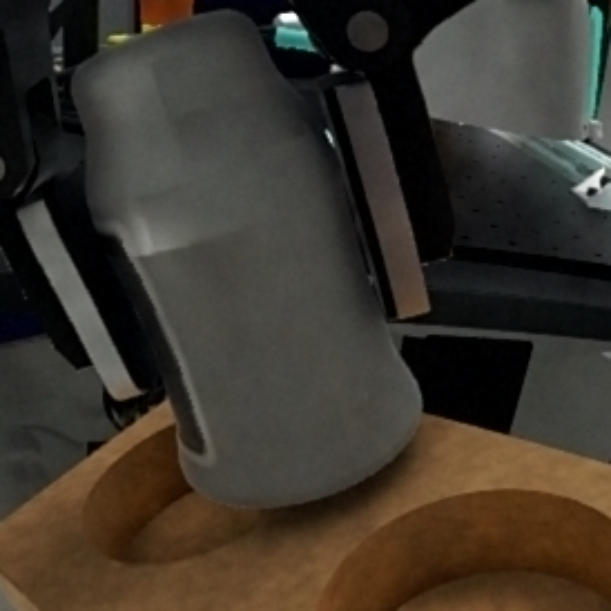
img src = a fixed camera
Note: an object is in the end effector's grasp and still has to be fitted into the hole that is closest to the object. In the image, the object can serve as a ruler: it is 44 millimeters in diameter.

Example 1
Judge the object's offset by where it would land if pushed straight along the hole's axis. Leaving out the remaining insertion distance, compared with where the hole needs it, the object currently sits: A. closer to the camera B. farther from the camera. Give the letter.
A

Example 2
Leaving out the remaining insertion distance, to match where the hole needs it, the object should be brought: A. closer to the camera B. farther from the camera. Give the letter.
B

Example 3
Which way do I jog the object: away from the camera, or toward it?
away

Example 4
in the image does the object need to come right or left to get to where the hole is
left

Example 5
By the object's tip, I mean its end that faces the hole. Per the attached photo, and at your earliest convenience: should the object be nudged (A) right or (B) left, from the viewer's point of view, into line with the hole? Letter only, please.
B
